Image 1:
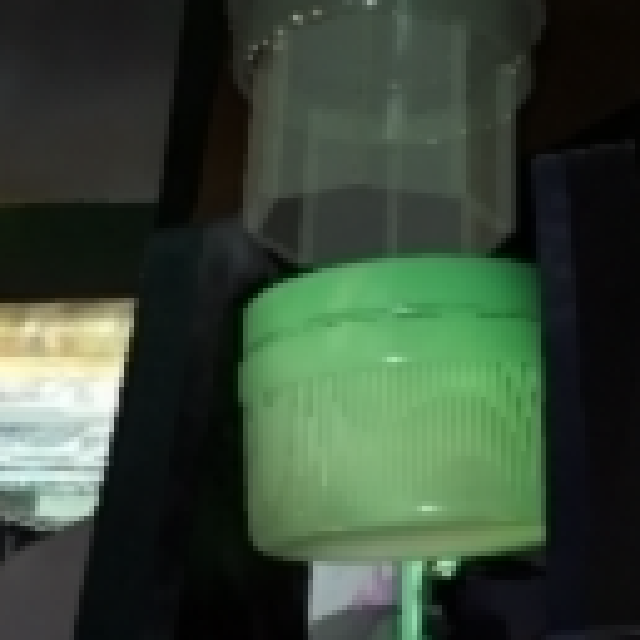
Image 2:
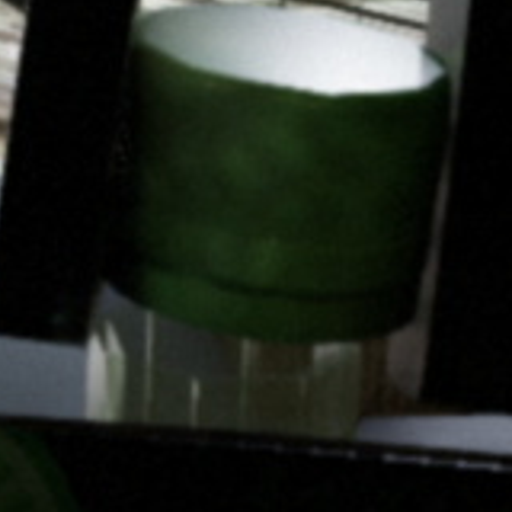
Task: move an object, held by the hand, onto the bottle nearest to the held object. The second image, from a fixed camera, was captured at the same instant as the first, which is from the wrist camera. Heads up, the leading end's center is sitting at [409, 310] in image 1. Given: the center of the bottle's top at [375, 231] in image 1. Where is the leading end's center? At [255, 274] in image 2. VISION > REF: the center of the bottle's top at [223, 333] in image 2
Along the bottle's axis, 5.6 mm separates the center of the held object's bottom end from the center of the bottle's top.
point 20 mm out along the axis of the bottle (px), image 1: [362, 494]
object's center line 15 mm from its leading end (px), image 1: [422, 507]
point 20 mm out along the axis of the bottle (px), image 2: [234, 77]
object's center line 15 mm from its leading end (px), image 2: [284, 82]
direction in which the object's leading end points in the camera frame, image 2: [-0.12, 0.97, 0.22]
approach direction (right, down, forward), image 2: [-0.03, 0.98, 0.18]
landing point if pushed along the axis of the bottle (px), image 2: [252, 346]
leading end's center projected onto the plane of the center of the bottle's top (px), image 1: [411, 240]

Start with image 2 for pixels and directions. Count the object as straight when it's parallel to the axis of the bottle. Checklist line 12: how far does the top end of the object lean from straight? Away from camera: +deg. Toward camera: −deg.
-2.3°

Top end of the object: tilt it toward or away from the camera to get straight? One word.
away

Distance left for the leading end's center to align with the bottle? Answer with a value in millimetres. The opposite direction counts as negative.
2

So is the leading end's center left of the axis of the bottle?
no

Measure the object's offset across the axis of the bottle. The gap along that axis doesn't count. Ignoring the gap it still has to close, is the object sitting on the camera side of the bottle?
Yes

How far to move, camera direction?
2 mm away from the camera.
